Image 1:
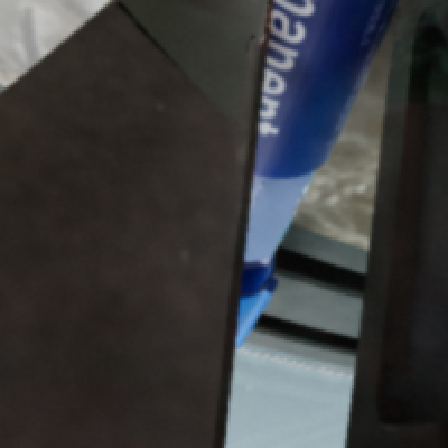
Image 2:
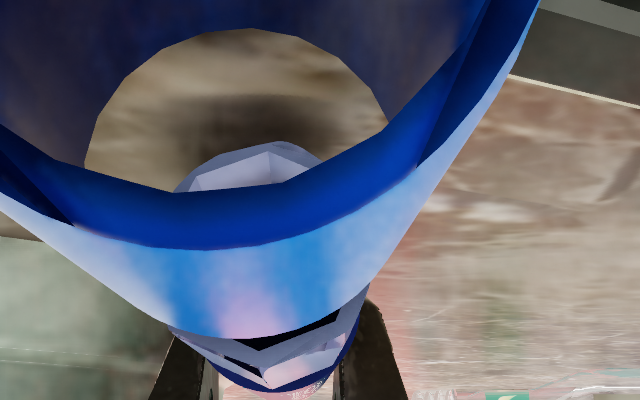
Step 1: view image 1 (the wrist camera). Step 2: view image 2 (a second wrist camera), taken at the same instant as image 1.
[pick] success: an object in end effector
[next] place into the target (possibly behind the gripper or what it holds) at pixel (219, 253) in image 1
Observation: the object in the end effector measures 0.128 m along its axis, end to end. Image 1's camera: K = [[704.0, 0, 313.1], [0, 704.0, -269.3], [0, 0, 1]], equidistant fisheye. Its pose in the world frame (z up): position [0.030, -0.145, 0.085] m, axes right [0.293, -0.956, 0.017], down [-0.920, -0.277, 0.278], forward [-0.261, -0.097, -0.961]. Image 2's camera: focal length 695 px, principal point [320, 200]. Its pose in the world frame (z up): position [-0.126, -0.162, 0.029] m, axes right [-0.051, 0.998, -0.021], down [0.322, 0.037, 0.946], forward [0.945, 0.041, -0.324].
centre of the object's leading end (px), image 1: [228, 228]
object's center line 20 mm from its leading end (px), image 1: [256, 159]
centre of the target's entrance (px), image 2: [243, 167]
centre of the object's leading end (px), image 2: [262, 247]
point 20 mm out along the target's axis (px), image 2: [256, 241]
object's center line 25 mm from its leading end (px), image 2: [273, 300]
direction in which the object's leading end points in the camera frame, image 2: [0.03, -0.30, -0.95]
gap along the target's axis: 12 mm
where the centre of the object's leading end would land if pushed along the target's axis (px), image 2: [256, 203]
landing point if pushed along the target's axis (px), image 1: [213, 262]
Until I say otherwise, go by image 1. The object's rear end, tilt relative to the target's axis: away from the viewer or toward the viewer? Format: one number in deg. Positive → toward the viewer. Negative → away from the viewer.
1
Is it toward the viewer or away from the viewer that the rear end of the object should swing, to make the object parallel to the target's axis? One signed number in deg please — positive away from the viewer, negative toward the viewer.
1
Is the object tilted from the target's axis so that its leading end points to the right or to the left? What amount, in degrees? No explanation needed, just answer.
1° right
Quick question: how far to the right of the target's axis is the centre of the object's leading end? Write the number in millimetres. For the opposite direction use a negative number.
0
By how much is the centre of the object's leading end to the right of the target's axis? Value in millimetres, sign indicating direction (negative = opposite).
0
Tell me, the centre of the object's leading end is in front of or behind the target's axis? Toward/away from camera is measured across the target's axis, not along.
in front
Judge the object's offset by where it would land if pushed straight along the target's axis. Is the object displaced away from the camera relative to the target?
No
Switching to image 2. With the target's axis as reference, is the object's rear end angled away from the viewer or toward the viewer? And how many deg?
1° toward
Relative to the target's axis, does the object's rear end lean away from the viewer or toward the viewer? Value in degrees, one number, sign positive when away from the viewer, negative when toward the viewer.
-1
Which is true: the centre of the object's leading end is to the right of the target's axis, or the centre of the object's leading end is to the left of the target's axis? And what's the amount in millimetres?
0 mm
